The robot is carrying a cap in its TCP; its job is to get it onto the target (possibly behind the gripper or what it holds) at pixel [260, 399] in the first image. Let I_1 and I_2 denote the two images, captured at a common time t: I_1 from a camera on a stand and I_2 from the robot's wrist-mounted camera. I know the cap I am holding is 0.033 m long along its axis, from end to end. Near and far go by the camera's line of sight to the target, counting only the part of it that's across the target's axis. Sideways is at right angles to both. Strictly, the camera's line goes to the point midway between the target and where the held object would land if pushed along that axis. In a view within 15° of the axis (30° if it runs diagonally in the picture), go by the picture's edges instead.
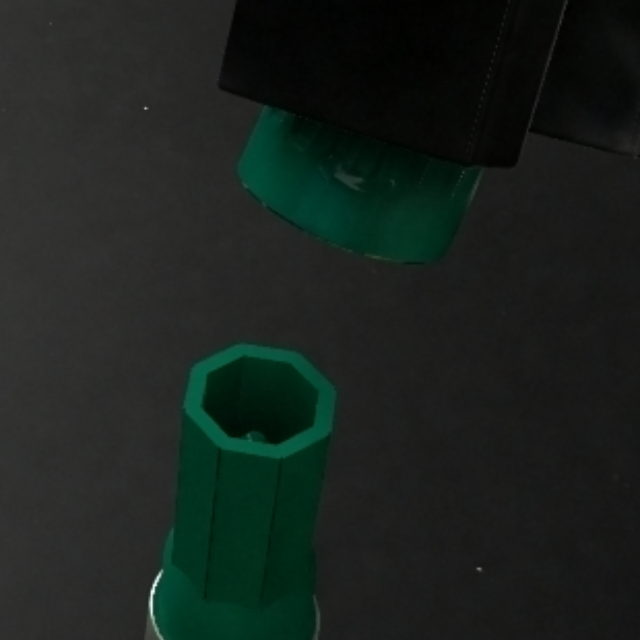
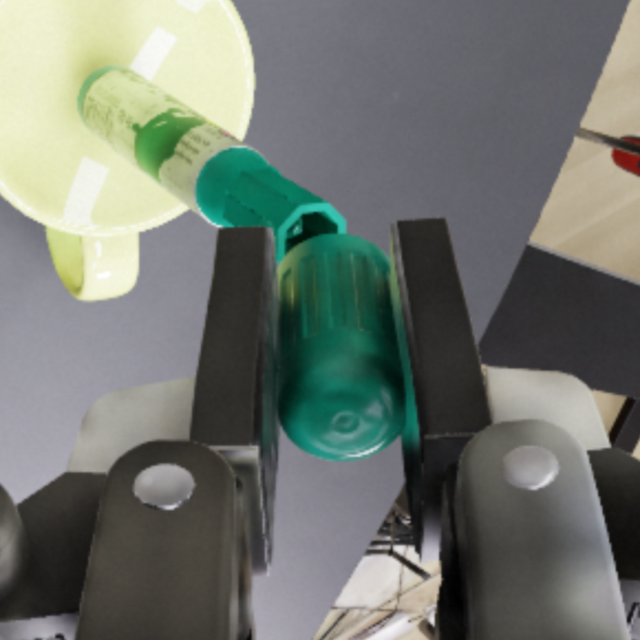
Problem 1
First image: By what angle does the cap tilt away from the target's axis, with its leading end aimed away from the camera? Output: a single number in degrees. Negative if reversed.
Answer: -22

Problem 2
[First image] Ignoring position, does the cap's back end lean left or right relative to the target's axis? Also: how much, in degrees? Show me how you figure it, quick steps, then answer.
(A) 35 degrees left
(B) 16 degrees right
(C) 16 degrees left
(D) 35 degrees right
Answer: Leading end at (339, 209)
10 mm back along its center line: (393, 94)
If it were straight, that would be at (355, 109)
The difference has a component of 36.9 px right
At about 13.92 px/mm, that's 36.9 / 13.92 = 2.7 mm
Its back end leans asin(2.7 / 10) = 16° that way, so its leading end points left
Final answer: B

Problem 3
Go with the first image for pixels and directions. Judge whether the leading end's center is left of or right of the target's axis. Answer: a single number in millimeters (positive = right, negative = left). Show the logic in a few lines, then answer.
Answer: Leading end at (339, 209), target at (260, 399)
Gap along the axis ≈ 18.5 mm
Pushed straight on, it lands at (315, 369)
Its miss has a component of 49.9 px right
Scale that way ≈ 12.1 px/mm
Offset = 49.9 / 12.1 = 4.1 mm
Final answer: 4.1

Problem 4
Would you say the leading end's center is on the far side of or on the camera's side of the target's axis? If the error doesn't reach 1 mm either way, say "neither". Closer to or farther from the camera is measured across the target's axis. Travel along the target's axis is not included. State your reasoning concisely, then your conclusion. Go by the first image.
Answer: The first image: leading end at (339, 209), target at (260, 399)
The second image: leading end at (335, 286), target at (311, 239)
Let g be the gap along the axis, d the offset away from the first image's camera, and s the offset to the right in the first image
s ≈ 4.1 mm
In the first image it looks 15.5 mm out along the axis: 0.66 g + 0.75 d - 0.02 s = 15.5
In the second image it looks 3.8 mm across the axis (down is positive): 0.99 d - 0.14 s = 3.8
Solving: g = 18.6 mm, d = 4.4 mm
Final answer: Far side
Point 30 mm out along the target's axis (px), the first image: (294, 124)
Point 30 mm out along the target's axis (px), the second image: (417, 307)
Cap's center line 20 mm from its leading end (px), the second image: (341, 359)
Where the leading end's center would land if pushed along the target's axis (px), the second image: (277, 245)

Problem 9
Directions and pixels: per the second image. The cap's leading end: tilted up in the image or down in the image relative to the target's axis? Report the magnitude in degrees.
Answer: 20 degrees up
